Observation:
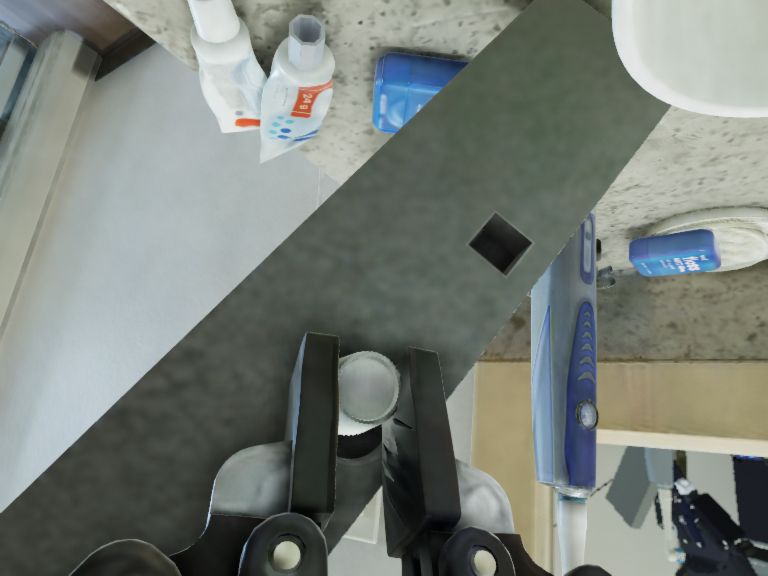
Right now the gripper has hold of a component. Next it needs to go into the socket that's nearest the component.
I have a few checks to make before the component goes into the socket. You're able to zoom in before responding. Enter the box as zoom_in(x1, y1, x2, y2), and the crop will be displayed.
zoom_in(230, 280, 460, 510)
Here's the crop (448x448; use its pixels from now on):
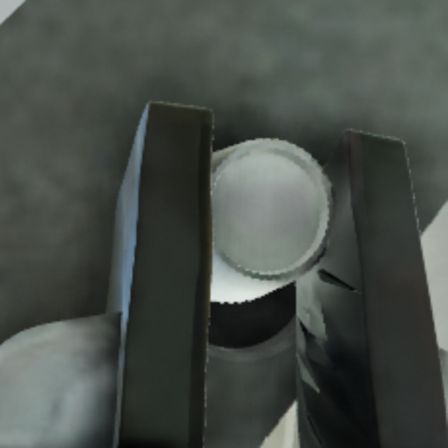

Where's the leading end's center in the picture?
x=231, y=225

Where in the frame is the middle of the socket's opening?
x=245, y=270

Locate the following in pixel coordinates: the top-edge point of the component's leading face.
x=233, y=149

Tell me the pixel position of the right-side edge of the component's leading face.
x=303, y=226

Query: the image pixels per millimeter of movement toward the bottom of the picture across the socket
8.2

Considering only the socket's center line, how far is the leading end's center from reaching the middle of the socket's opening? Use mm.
Can't tell exactly from nearly end-on: probably 0 to 7 mm. A side view would help.

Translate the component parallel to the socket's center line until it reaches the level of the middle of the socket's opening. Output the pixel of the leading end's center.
x=230, y=225

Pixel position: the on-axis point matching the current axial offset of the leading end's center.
x=246, y=270

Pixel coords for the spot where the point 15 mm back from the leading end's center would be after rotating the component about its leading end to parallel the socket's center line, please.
x=242, y=215

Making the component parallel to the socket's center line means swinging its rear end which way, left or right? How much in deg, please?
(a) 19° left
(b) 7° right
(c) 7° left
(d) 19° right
c

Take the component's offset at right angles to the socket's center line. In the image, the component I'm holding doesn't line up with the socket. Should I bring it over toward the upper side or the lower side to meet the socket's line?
lower

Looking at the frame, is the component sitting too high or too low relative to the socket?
Too high

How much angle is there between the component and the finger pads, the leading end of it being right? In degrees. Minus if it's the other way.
1
